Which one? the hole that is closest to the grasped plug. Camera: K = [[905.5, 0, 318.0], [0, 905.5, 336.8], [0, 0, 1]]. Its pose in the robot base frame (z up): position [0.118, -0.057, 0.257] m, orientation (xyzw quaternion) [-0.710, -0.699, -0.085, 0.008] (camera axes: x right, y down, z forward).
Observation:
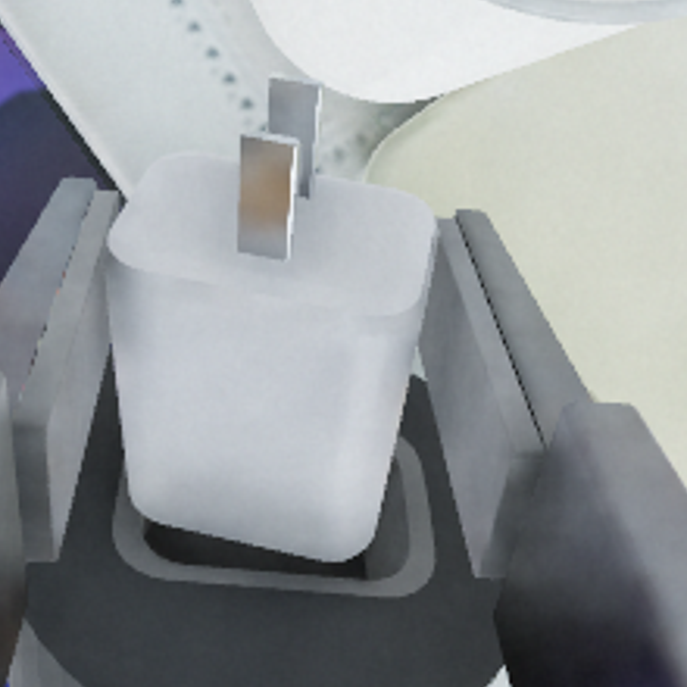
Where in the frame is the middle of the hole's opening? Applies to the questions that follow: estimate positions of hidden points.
(278, 493)

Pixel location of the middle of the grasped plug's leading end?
(261, 481)

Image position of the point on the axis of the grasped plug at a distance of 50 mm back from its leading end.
(275, 247)

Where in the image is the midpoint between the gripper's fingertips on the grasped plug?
(273, 259)

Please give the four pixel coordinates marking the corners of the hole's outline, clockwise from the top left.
(155, 412), (397, 438), (416, 584), (133, 560)

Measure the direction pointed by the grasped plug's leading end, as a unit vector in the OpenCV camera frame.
[-0.08, 0.70, 0.71]

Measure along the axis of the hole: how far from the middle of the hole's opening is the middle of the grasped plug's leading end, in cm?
0.31 cm

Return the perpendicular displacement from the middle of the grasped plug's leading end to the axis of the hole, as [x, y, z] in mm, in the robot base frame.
[0.2, 3.4, -0.4]

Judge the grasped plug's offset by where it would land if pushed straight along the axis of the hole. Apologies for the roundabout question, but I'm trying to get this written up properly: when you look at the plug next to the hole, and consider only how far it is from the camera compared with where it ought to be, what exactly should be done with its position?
Move it farther from the camera

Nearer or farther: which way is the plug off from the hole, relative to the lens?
Nearer

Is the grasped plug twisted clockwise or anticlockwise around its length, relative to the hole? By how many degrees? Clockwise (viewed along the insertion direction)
Clockwise, 13°

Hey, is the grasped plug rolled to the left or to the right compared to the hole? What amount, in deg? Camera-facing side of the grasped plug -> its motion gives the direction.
Left, 13°

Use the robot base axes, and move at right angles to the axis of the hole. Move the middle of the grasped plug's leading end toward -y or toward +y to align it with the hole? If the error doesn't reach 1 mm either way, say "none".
+y

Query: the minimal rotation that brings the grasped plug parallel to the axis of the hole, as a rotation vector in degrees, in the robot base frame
[-4, -4, -5]

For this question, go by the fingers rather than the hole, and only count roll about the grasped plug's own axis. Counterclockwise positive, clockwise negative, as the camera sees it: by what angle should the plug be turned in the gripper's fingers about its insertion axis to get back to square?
14°

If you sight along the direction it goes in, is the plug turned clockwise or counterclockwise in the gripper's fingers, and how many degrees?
Clockwise, 14 degrees

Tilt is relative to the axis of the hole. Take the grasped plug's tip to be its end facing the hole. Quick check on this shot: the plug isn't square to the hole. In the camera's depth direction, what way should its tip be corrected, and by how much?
Toward the camera, 6°

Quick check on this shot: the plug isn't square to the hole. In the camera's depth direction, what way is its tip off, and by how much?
Away from the camera, 6°
